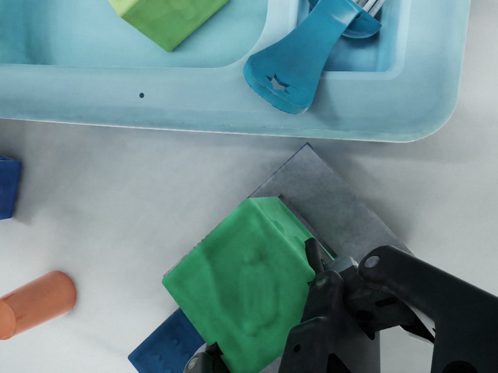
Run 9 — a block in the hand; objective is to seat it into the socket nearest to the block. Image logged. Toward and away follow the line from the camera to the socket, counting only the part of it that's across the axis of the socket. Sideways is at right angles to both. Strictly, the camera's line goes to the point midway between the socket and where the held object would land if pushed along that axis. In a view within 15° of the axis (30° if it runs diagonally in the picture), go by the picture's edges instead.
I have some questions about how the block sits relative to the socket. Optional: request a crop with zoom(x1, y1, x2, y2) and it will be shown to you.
zoom(180, 130, 410, 360)
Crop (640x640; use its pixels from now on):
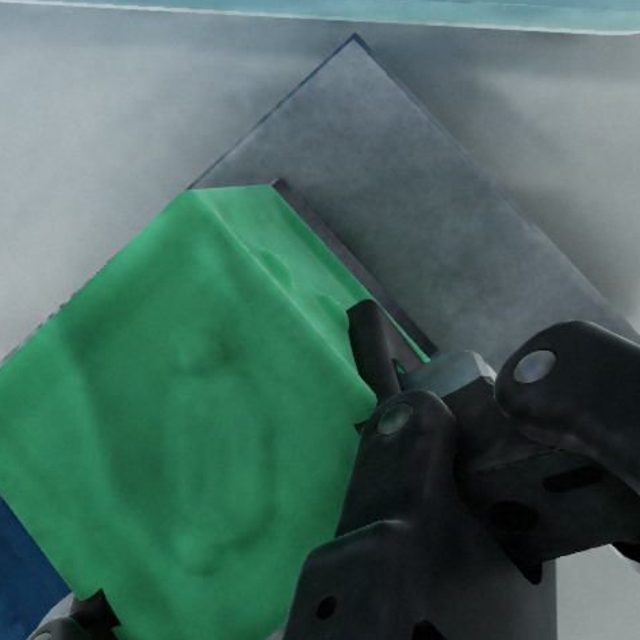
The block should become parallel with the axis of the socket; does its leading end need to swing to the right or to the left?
Left
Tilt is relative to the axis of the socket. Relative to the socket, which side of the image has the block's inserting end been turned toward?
Right
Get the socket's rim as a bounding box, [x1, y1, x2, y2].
[93, 173, 465, 539]
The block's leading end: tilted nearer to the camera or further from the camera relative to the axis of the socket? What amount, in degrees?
2 degrees further
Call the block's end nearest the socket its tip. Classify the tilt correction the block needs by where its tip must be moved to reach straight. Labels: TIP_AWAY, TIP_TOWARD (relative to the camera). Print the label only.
TIP_TOWARD
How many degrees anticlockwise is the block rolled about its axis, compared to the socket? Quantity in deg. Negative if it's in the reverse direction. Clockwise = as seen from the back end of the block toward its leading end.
1
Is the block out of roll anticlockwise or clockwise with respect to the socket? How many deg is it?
1 degree anticlockwise
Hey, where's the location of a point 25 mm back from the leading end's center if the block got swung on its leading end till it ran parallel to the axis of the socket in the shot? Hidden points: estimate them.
[238, 416]
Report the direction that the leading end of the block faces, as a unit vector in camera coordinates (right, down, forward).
[0.30, 0.01, 0.95]
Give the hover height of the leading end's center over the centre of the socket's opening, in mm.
9.0
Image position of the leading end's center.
[261, 372]
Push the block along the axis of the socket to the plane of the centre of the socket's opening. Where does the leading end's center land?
[267, 359]
